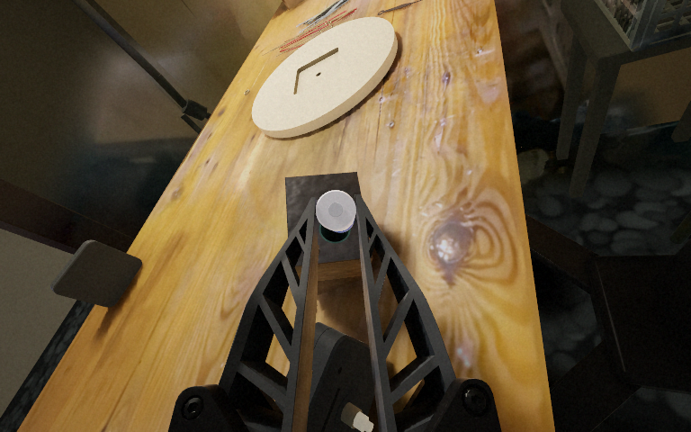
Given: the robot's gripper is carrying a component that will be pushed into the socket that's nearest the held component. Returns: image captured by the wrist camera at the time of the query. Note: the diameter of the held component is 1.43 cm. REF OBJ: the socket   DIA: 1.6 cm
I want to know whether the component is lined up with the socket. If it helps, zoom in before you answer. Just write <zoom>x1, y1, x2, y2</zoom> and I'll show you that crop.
<zoom>260, 90, 430, 260</zoom>
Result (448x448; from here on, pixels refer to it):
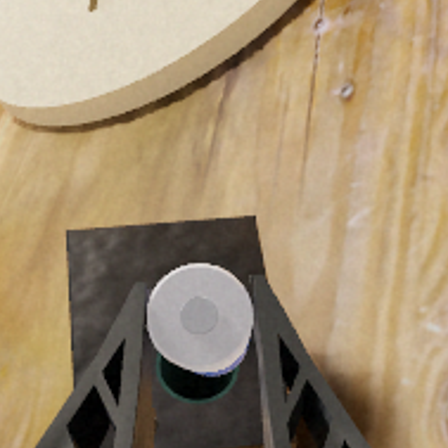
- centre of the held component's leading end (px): [212, 339]
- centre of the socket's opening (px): [197, 365]
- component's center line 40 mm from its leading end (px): [202, 322]
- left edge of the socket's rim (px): [159, 362]
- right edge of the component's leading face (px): [248, 342]
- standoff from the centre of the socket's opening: 1.22 cm
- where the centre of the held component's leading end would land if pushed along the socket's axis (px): [210, 365]
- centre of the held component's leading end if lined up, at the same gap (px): [198, 339]

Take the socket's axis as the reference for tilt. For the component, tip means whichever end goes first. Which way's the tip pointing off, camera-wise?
Away from the camera.

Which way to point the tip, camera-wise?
Toward the camera.

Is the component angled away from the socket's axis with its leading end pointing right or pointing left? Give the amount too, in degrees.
right, 3 degrees
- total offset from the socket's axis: 0.27 cm
